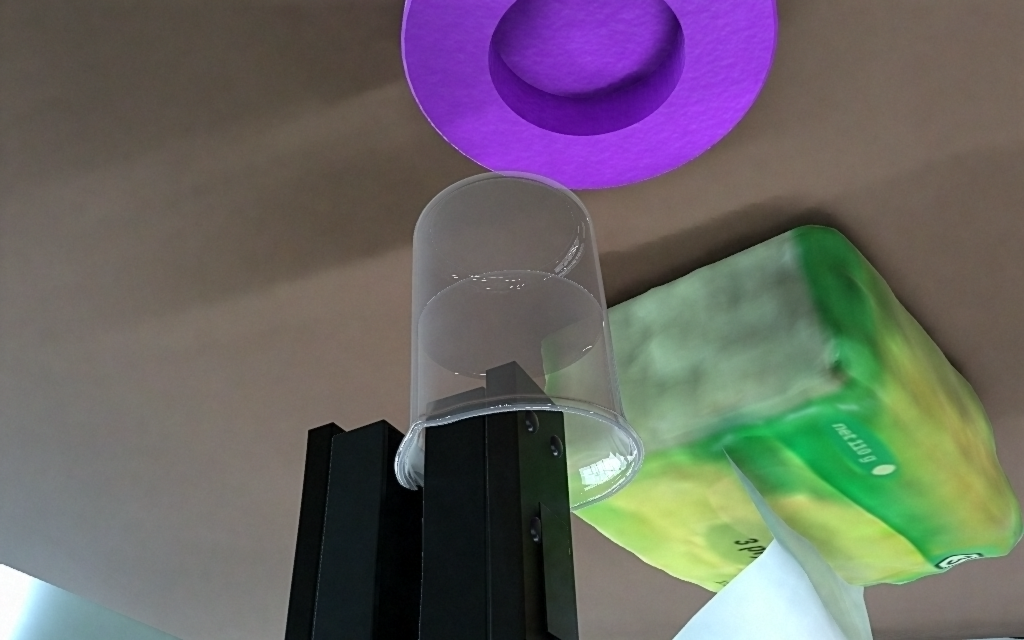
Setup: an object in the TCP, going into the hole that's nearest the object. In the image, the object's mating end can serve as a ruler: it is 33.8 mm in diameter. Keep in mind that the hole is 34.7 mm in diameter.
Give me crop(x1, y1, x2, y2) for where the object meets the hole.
crop(270, 0, 820, 550)
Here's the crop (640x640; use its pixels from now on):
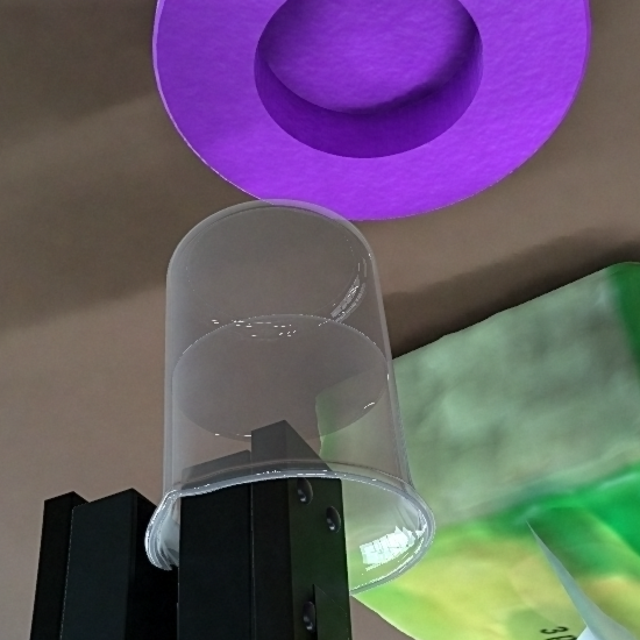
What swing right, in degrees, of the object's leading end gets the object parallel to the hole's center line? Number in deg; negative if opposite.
+5
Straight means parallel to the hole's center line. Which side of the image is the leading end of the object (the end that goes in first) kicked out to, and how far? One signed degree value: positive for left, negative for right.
5°
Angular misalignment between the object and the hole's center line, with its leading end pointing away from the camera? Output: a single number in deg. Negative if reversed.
+2
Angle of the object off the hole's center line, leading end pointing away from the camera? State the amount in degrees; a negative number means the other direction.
+2
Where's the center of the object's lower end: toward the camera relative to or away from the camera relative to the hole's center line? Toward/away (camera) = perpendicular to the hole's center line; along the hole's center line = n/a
Away
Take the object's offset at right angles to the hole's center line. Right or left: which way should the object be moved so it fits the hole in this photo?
right
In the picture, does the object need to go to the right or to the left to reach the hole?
It needs to go to the right.
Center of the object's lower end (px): (271, 265)
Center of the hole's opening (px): (368, 72)
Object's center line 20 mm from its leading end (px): (278, 363)
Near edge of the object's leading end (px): (268, 192)
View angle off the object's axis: 47°
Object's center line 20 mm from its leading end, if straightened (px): (266, 365)
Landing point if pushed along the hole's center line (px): (275, 188)
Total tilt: 5°
